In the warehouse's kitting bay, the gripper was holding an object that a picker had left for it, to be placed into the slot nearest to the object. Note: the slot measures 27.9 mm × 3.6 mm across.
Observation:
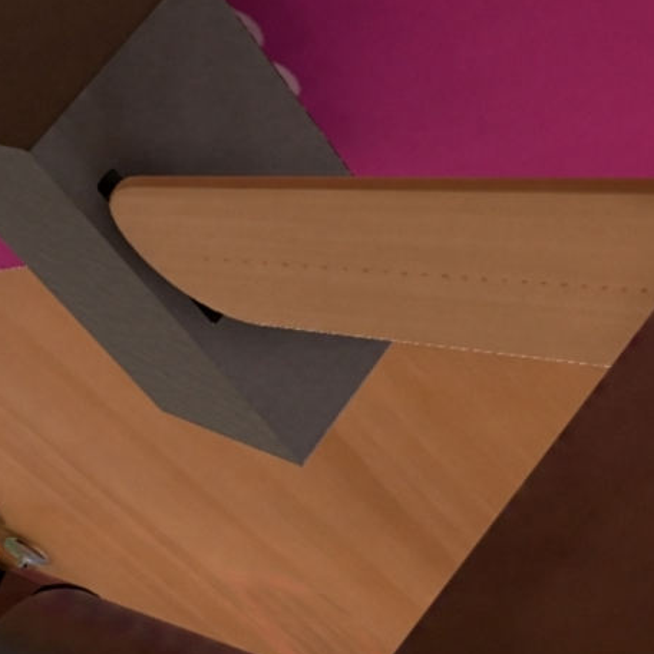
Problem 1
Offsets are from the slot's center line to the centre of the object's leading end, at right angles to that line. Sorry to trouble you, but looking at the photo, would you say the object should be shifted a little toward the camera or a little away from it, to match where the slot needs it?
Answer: away

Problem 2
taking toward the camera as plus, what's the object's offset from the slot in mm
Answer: +4.8 mm

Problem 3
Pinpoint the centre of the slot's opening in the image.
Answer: (164, 249)

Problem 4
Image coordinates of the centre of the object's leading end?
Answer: (140, 248)

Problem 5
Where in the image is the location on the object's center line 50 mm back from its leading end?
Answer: (421, 270)

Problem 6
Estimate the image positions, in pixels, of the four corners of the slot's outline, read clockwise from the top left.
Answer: (112, 166), (230, 306), (214, 326), (94, 187)

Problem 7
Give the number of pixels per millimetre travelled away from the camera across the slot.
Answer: 6.2

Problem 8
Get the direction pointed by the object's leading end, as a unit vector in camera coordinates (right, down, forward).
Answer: [-0.63, -0.03, 0.77]

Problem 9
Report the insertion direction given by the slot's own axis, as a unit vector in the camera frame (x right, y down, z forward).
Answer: [-0.62, -0.14, 0.77]

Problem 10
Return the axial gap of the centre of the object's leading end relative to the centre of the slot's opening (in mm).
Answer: 1.3 mm
